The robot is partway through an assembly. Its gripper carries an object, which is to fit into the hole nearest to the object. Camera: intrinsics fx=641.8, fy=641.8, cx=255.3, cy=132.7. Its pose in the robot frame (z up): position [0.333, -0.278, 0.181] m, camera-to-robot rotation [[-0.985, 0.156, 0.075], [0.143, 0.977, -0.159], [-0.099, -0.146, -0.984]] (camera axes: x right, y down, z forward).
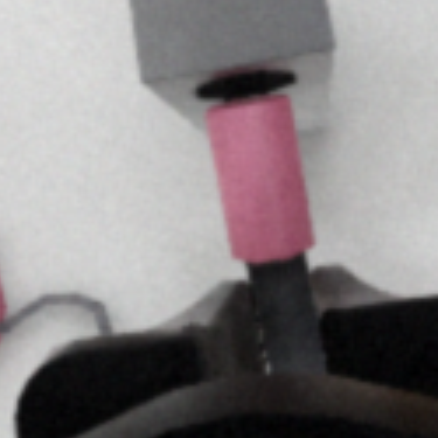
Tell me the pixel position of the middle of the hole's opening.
(244, 86)
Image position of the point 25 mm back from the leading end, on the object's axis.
(267, 208)
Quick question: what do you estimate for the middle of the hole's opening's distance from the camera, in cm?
14.9 cm
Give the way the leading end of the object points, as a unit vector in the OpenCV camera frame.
[-0.18, -0.98, -0.12]
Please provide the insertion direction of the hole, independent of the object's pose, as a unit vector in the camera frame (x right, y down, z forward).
[-0.16, -0.97, 0.16]
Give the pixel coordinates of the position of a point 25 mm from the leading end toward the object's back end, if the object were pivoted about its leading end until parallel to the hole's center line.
(265, 211)
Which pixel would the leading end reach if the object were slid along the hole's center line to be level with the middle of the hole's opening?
(244, 81)
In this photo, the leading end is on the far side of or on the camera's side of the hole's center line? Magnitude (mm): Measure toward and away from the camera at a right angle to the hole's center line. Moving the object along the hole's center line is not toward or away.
Hard to tell from this view: somewhere between 12.0 mm to the camera's side and 3.0 mm to the far side. A closer look or another angle would help.
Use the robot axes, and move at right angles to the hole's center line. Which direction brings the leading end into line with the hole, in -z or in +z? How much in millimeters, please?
Can't tell exactly from this view: somewhere between 11.0 mm -z and 3.0 mm +z. I'd look again from closer, or from another side.
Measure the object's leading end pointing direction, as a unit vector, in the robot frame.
[0.02, -0.96, 0.28]
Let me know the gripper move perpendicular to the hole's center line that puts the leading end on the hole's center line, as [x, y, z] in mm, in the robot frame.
[0.5, 0.0, -5.0]
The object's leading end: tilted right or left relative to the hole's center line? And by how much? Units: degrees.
1° left
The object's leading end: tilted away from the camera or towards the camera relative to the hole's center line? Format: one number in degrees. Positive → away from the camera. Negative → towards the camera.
-16
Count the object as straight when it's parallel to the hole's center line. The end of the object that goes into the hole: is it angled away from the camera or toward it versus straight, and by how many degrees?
Toward the camera, 16°
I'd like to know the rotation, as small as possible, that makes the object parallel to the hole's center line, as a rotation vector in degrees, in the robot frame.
[16, 0, 0]
